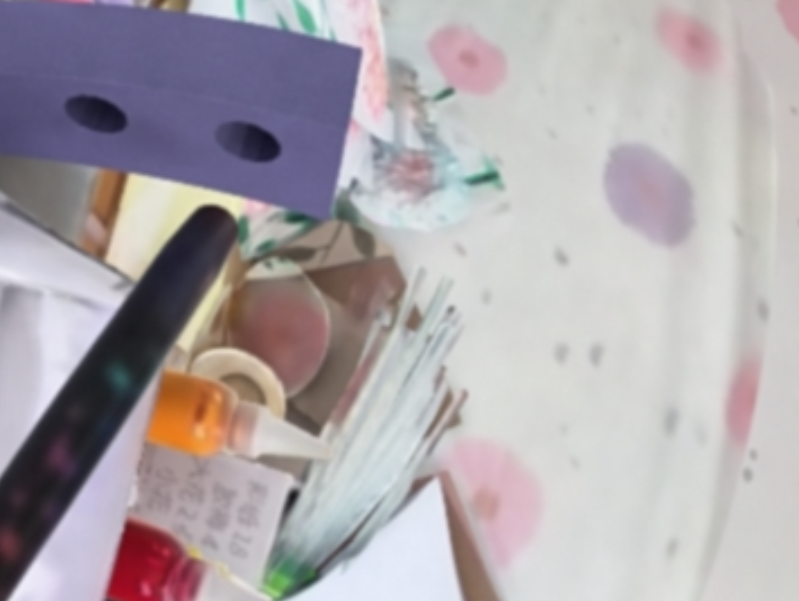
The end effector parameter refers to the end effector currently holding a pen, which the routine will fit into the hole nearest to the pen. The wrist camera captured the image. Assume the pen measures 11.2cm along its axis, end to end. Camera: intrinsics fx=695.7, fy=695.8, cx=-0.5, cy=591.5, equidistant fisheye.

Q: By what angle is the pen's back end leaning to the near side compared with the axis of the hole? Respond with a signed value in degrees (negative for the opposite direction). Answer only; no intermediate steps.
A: 14.9
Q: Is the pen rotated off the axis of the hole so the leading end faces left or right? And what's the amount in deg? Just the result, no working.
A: Right, 12.6 degrees
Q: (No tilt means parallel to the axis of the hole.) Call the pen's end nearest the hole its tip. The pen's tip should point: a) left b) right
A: a
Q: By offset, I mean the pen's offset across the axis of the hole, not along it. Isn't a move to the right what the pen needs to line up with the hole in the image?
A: Yes
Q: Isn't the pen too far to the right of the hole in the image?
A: No
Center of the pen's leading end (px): [221, 217]
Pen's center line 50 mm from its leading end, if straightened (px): [144, 461]
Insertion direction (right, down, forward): [0.32, -0.94, -0.12]
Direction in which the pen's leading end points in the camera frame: [0.55, -0.83, 0.10]
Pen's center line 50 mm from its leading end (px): [87, 413]
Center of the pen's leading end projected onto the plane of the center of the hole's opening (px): [246, 131]
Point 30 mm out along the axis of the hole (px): [212, 263]
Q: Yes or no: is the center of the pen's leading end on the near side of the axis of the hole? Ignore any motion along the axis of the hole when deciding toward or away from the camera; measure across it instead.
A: Yes
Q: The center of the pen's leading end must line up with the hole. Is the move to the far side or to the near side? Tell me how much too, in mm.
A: Far side, 3.9 mm
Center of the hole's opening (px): [247, 142]
